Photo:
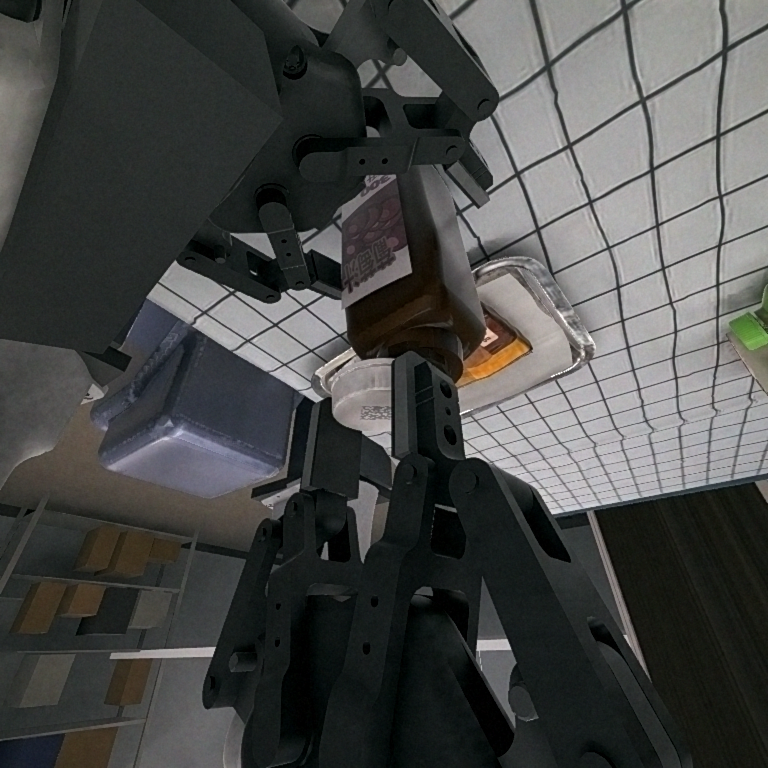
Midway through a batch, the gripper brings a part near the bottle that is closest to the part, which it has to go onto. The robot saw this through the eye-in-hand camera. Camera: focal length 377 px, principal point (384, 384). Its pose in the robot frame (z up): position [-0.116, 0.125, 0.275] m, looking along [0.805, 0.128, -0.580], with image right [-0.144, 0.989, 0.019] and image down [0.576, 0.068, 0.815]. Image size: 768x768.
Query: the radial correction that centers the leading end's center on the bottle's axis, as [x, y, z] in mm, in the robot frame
[9.4, 15.8, 0.0]

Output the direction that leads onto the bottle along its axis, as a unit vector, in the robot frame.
[0.00, 0.00, -1.00]

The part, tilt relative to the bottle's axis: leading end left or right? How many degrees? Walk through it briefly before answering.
Leading end at (380, 384)
10 mm back along its center line: (381, 407)
If it were straight, that would be at (380, 405)
The difference has a component of 0.7 px right
At about 2.6 px/mm, that's 0.7 / 2.6 = 0.3 mm
Its rear end leans asin(0.3 / 10) = 2° that way, so its leading end points left
Answer: 2° left

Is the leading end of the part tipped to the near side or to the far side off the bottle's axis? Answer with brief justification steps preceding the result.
If it were straight, the part would be seen about 55° from end-on
It's seen about 61° from end-on
Its rear end leans 61 - 55 = 6° to the far side, so its leading end points to the near side
Answer: near side

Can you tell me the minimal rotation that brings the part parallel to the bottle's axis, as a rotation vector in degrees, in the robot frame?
[3, -6, 0]

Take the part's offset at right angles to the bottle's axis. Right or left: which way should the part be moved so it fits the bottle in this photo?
right

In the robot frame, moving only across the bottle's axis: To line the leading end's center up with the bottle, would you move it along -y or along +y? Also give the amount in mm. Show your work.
Move right ≈ 13.6 mm, along [-0.20, 0.98, 0.00]
Move to the far side ≈ 12.4 mm, along [0.98, 0.20, 0.00]
y: 13.6 × 0.98 + 12.4 × 0.2 = 15.8 mm
Answer: 15.8 mm +y

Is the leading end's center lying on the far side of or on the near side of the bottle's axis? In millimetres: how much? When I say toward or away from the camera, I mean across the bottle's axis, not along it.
12.4 mm to the near side

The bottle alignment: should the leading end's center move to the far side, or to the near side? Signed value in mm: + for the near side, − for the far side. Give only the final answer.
-12.4

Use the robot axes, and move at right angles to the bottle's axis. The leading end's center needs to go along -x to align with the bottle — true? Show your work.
Move right ≈ 13.6 mm, along [-0.20, 0.98, 0.00]
Move to the far side ≈ 12.4 mm, along [0.98, 0.20, 0.00]
x: 13.6 × -0.2 + 12.4 × 0.98 = 9.4 mm
Answer: no
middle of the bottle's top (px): (412, 380)
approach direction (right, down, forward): [-0.02, -0.81, 0.58]
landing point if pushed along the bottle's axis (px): (380, 364)
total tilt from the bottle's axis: 6°
